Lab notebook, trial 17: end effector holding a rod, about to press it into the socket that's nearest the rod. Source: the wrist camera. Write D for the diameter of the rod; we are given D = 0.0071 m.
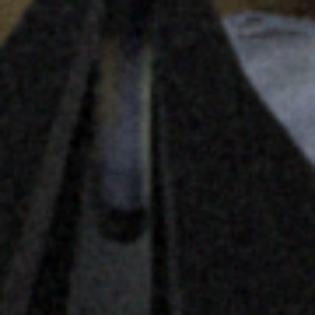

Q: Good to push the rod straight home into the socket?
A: Not yet. Tilt the rod's tail end 6° to the right, pivoting on its leading end. Move the rod 2.7 mm toward the viewer. Then push it straight in.
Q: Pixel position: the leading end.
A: [126, 192]
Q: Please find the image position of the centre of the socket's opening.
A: [121, 217]
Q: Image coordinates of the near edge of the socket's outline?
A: [116, 243]
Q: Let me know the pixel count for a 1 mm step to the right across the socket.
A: 6.8
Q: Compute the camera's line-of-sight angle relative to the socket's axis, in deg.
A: 38°
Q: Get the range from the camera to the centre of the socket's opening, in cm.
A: 14.1 cm
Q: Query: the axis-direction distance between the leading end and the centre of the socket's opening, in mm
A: 2.0 mm
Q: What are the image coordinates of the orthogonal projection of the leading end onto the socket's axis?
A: [122, 208]
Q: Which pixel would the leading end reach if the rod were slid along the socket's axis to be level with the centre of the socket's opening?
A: [124, 201]
